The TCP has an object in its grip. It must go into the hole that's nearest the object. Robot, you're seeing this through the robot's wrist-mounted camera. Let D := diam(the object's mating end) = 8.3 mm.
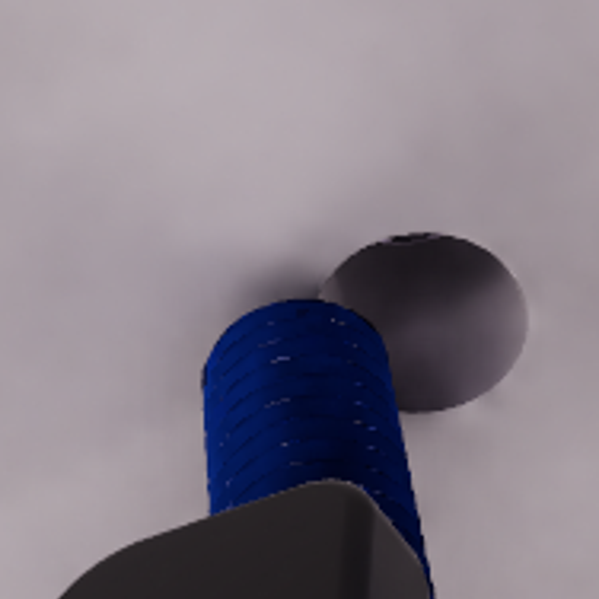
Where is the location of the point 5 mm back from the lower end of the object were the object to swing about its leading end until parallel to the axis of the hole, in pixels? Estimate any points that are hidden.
(296, 445)

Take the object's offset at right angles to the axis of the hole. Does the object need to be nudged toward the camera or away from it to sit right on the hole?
Toward it

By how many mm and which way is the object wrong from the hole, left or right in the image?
5.5 mm left

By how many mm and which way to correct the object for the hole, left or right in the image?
5.5 mm right

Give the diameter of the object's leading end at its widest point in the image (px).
187

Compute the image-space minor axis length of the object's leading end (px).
155

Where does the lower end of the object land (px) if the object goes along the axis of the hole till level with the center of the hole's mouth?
(295, 351)

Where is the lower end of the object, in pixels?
(295, 369)

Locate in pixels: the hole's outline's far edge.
(424, 413)

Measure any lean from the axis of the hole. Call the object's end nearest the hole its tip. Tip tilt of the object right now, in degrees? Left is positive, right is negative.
+3.7°

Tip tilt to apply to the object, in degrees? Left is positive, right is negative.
-3.7°
